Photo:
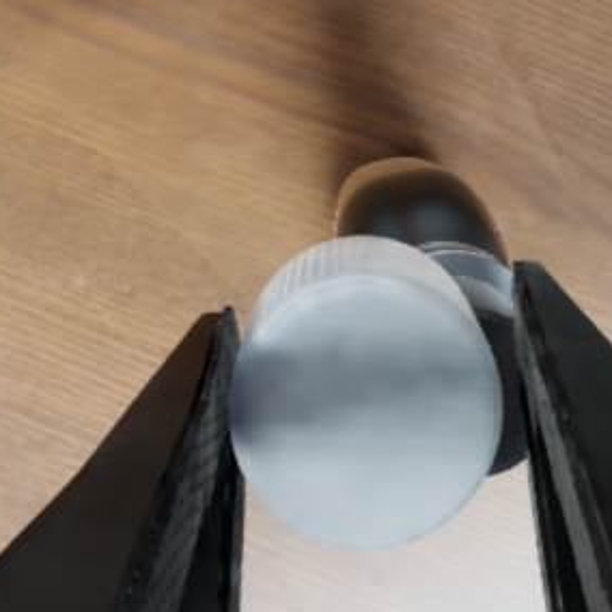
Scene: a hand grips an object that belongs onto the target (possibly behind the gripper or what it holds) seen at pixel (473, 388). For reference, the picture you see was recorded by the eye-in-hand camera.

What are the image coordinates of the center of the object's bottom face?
(361, 354)
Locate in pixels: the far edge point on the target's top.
(502, 474)
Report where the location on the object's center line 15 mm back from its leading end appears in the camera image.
(366, 408)
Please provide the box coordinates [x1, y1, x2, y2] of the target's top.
[388, 301, 556, 477]
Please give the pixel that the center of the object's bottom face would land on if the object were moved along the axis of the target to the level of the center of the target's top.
(360, 346)
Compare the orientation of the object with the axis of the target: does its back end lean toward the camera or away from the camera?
Away
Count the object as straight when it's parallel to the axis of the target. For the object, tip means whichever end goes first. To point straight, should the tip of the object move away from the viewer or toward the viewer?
away
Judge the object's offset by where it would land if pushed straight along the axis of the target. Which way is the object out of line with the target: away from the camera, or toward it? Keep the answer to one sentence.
It is out of line toward the camera.
